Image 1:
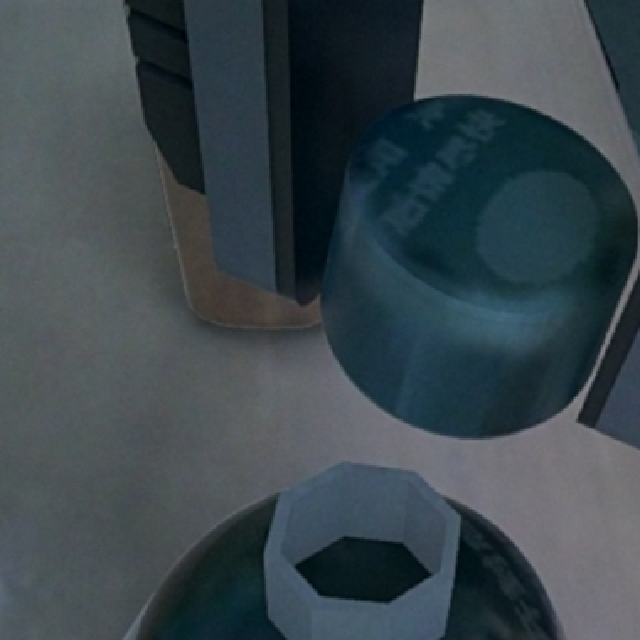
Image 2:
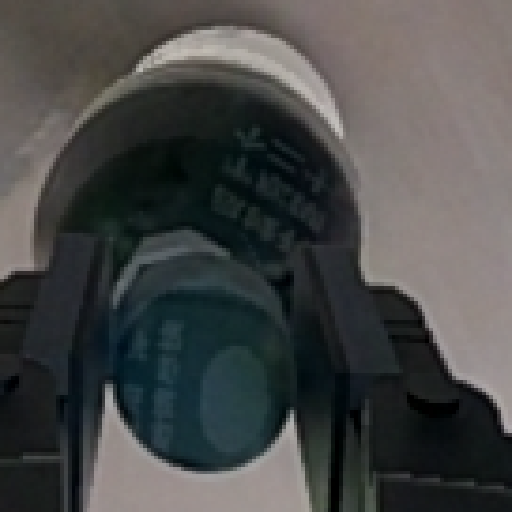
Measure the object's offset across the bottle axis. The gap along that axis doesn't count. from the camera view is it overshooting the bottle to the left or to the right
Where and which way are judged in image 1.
to the right

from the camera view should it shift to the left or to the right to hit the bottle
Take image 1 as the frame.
to the left

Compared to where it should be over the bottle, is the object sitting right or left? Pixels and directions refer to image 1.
right

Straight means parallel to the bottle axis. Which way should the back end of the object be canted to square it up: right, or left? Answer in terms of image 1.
It should be canted left.

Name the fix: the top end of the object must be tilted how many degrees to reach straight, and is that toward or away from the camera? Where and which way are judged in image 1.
4 degrees away from the camera

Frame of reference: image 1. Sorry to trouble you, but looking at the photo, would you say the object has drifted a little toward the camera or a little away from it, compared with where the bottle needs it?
away
